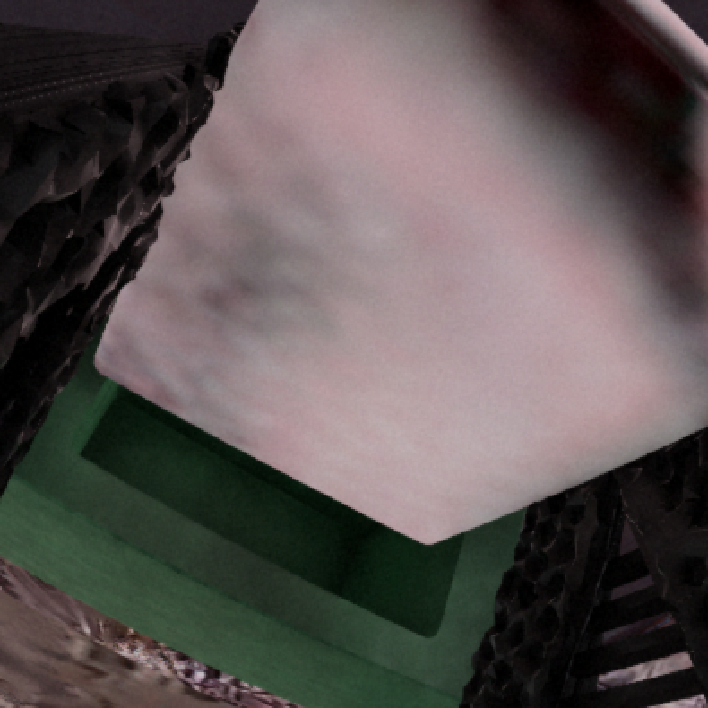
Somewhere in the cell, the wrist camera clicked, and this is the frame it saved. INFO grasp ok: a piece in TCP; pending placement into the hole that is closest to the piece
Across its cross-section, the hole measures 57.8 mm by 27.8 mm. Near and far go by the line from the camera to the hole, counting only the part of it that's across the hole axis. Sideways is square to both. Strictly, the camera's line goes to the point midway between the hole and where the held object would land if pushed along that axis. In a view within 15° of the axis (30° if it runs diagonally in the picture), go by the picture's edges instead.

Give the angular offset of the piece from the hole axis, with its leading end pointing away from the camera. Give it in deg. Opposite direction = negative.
-1
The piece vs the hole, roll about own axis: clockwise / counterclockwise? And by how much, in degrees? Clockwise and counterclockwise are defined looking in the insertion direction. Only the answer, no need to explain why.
3° counterclockwise
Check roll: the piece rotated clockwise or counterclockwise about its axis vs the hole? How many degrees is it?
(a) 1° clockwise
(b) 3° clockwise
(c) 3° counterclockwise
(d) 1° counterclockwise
c
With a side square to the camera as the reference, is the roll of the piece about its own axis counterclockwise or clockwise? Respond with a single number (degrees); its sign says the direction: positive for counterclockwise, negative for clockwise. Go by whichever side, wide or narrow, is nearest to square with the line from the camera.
22
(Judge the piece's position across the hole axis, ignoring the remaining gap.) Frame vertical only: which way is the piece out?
Toward the top
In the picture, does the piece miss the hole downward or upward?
It misses upward in the picture.
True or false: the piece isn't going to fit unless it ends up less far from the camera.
True
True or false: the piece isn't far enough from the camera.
False
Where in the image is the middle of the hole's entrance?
(298, 469)
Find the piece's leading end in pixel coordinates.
(294, 399)
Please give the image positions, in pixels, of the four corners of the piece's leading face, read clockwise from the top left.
(164, 247), (456, 420), (427, 550), (87, 371)
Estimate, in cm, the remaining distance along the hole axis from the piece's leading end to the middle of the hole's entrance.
0.16 cm
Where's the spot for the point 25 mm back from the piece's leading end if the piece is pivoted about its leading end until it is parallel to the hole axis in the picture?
(386, 313)
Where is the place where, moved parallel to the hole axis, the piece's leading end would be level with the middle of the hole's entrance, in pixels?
(289, 403)
